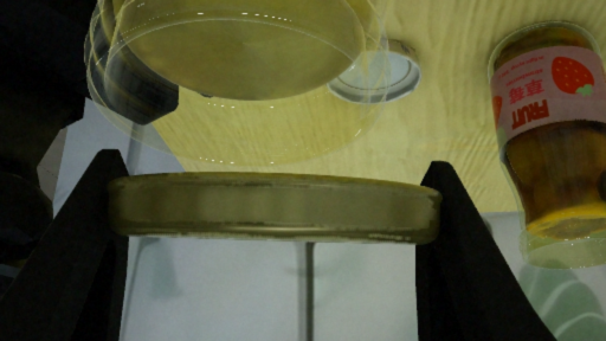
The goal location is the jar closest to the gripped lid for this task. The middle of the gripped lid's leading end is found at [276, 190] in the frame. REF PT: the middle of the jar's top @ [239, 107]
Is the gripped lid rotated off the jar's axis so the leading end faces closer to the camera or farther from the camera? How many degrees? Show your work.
If it were straight, the gripped lid would be seen about 67° from end-on
It's seen about 85° from end-on
Its rear end leans 85 - 67 = 18° farther from the camera, so its leading end points closer to the camera
Final answer: closer, 18°

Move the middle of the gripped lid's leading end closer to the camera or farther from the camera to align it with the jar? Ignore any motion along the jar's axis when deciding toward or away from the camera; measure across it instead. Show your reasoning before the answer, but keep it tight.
Leading end at [276, 190], jar at [239, 107]
Gap along the axis ≈ 12.5 mm
Pushed straight on, it lands at [278, 127]
Its miss has a component of 17.9 px farther from the camera
Scale that way ≈ 2.84 px/mm
Offset = 17.9 / 2.84 = 6.3 mm
Final answer: closer

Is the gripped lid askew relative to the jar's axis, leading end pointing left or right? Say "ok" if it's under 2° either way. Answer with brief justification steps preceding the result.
Leading end at [276, 190]
10 mm back along its center line: [274, 248]
If it were straight, that would be at [275, 245]
The difference has a component of 0.3 px right
At about 5.91 px/mm, that's 0.3 / 5.91 = 0.1 mm
Its rear end leans asin(0.1 / 10) = 1° that way, so its leading end points left
Final answer: ok

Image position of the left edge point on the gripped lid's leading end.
[111, 183]

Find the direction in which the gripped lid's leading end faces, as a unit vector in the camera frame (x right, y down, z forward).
[0.03, -0.99, 0.12]

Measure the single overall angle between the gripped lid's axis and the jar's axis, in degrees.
19°
